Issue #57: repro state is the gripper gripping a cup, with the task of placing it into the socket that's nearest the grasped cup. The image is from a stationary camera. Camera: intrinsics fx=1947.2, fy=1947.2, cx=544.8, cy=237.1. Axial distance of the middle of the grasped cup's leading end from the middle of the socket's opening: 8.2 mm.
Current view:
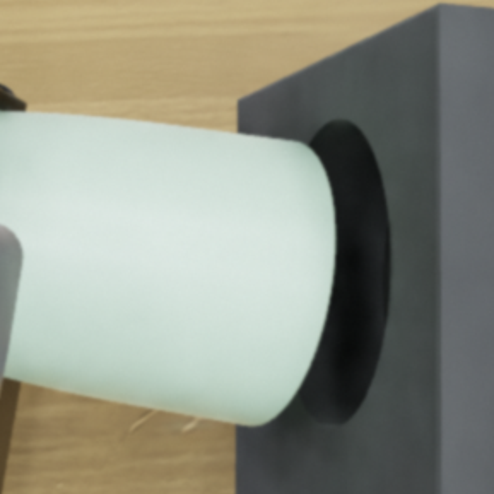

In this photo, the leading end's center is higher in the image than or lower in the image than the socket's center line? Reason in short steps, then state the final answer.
Leading end at (271, 282), socket at (332, 272)
Gap along the axis ≈ 8.2 mm
Pushed straight in, it lands at (300, 283)
Its miss has a component of 11.7 px down in the image
Scale that way ≈ 3.73 px/mm
Offset = 11.7 / 3.73 = 3.1 mm
So: lower

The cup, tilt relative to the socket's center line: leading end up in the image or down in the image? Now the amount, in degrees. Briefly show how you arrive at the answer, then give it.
Leading end at (271, 282)
50 mm back along its center line: (94, 254)
If it were straight, that would be at (87, 278)
The difference has a component of 23.8 px up in the image
At about 3.85 px/mm, that's 23.8 / 3.85 = 6.2 mm
Its back end leans asin(6.2 / 50) = 7° that way, so its leading end points down in the image
So: 7 degrees down

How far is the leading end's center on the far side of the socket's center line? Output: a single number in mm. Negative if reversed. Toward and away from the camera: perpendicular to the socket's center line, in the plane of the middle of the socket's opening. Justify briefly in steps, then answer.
Leading end at (271, 282), socket at (332, 272)
Gap along the axis ≈ 8.2 mm
Pushed straight in, it lands at (300, 283)
Its miss has a component of 31.2 px farther from the camera
Scale that way ≈ 1.27 px/mm
Offset = 31.2 / 1.27 = 24.6 mm
So: +24.6

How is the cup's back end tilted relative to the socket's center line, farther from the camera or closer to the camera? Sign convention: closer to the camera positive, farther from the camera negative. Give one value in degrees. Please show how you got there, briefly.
If it were straight, the cup would be seen about 72° from end-on
It's seen about 67° from end-on
Its back end leans 72 - 67 = 5° closer to the camera, so its leading end points farther from the camera
So: +5

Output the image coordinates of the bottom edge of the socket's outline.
(327, 429)

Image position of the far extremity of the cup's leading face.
(217, 279)

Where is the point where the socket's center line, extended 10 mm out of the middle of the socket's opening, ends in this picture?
(295, 271)

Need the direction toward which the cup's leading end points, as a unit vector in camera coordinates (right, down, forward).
[0.85, 0.16, 0.51]
